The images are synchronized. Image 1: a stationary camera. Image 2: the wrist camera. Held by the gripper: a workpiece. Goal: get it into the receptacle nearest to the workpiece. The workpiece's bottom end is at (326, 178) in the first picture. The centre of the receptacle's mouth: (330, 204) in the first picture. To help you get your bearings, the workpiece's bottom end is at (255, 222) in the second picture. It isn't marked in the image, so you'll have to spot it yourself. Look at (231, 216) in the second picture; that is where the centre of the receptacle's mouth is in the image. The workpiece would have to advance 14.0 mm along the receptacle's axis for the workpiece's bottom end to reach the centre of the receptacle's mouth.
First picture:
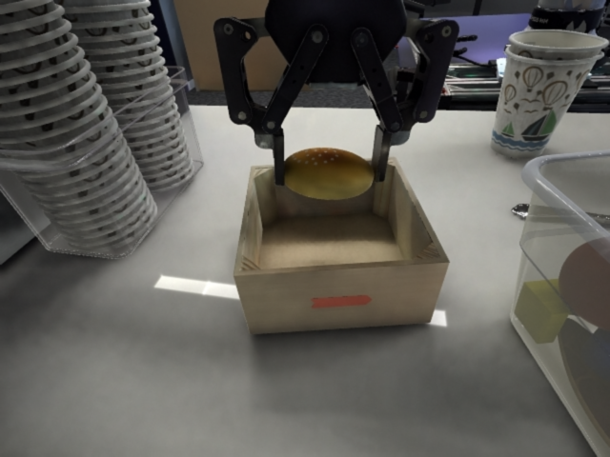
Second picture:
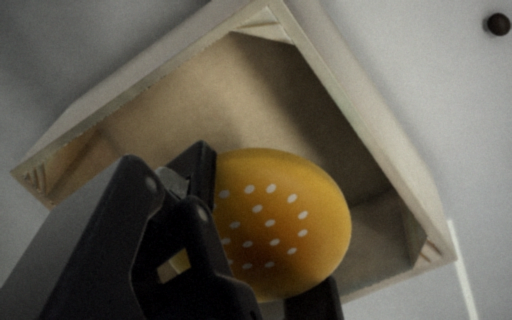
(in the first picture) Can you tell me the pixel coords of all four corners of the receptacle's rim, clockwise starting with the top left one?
(254, 168), (392, 158), (440, 258), (239, 271)

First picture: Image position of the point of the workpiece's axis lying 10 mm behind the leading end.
(327, 166)

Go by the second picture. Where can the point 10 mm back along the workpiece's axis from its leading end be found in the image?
(255, 240)

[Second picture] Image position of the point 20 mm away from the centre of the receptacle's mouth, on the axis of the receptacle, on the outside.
(222, 249)

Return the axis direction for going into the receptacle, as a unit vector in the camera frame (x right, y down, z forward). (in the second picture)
[0.12, -0.54, 0.83]

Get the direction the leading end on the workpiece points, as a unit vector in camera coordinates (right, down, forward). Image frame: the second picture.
[0.00, -0.56, 0.83]

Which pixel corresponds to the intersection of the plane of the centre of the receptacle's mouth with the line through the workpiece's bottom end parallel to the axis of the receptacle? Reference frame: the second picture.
(259, 199)

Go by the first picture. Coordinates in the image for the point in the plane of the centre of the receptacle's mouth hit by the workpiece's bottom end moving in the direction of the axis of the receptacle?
(327, 193)

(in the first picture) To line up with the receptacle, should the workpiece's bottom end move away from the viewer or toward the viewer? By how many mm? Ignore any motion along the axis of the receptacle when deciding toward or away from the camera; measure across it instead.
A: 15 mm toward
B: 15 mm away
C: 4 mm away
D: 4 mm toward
A

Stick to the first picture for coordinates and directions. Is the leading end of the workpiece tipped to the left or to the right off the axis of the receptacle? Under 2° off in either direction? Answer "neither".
left

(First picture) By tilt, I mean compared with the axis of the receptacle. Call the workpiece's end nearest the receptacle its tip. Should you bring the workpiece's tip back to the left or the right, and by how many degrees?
The right, 4°

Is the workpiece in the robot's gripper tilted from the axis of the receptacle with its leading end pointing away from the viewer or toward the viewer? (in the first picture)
toward

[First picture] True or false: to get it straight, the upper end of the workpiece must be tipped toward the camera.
True

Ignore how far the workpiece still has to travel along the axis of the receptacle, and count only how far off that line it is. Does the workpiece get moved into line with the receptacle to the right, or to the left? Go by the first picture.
right

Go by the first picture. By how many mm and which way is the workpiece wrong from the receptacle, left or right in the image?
2 mm left

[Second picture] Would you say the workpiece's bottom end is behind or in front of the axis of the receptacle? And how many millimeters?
12 mm in front

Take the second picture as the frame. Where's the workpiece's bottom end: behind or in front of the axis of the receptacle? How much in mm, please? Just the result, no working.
12 mm in front
